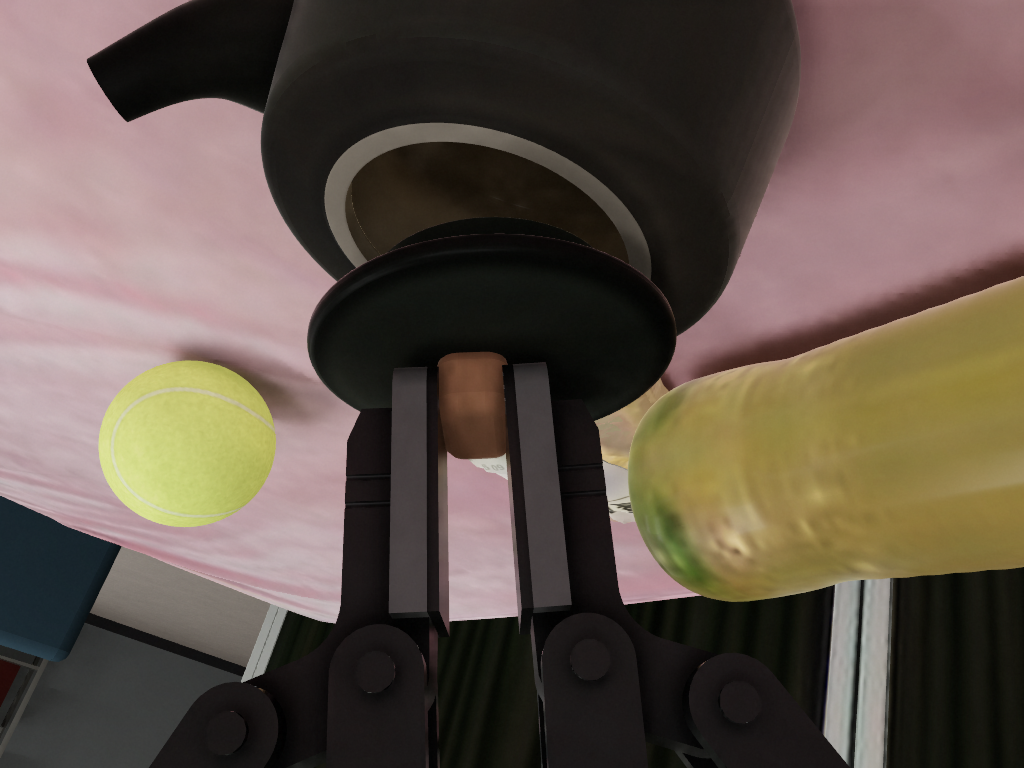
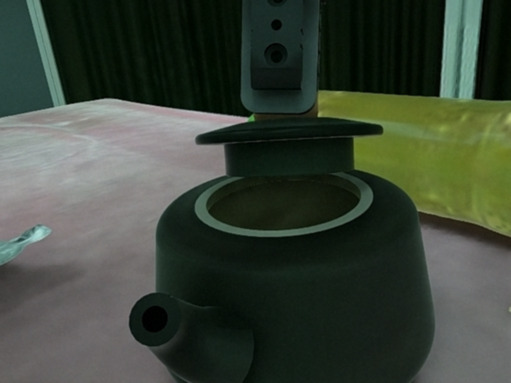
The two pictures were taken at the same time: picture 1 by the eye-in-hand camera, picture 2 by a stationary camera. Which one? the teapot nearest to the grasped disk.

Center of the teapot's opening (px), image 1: (484, 251)
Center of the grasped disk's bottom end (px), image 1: (491, 295)
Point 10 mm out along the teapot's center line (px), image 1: (469, 297)
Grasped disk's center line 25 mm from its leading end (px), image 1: (494, 425)
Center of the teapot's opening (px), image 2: (282, 195)
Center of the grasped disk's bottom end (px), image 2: (289, 172)
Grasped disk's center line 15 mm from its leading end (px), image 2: (287, 126)
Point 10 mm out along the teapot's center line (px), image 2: (280, 166)
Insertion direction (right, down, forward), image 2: [0.09, 0.93, 0.36]
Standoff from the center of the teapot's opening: 7.0 mm
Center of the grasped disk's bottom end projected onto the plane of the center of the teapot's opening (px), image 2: (290, 191)
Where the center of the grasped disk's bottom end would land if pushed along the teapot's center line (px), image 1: (501, 263)

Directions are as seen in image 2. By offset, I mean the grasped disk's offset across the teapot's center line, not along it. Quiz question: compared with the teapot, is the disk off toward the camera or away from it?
Away from it

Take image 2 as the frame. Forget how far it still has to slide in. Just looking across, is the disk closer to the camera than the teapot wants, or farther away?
farther away

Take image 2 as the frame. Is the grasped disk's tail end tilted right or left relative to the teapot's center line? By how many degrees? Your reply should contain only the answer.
Right, 2°

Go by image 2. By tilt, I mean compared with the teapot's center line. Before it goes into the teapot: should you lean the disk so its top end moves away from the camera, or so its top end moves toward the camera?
toward

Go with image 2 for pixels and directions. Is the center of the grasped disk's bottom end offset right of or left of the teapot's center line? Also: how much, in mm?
Right, 2.9 mm

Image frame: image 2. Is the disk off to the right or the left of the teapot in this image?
The right

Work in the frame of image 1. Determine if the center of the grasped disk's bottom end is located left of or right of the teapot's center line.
Right

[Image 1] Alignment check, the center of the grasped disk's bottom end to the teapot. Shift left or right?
Left
